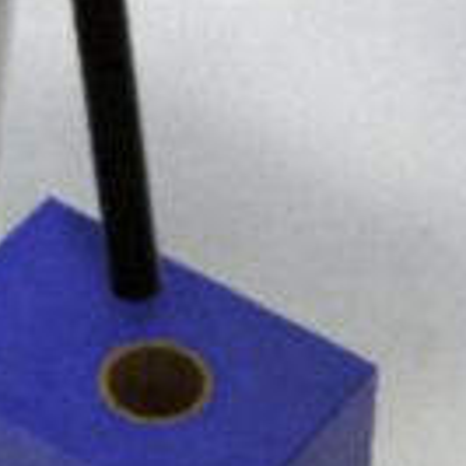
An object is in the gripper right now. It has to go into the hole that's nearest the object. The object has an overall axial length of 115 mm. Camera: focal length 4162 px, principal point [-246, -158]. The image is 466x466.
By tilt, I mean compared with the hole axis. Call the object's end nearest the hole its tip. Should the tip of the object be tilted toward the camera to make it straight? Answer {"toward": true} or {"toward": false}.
{"toward": false}
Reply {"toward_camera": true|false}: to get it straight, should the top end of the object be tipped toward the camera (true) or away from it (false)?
{"toward_camera": true}
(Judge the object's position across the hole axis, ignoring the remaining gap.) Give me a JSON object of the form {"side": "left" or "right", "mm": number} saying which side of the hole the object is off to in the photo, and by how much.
{"side": "left", "mm": 1.7}
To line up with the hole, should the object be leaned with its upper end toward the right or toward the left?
Its upper end should be leaned toward the right.
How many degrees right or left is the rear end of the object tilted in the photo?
7° left.
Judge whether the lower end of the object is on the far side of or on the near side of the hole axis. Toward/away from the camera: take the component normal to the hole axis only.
far side
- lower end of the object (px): [136, 284]
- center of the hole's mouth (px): [155, 381]
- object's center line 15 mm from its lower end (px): [117, 137]
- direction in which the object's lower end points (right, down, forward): [0.15, 0.82, 0.55]
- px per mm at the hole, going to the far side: 9.3
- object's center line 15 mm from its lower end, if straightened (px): [140, 148]
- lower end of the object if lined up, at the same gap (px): [156, 360]
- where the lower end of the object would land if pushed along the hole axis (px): [136, 305]
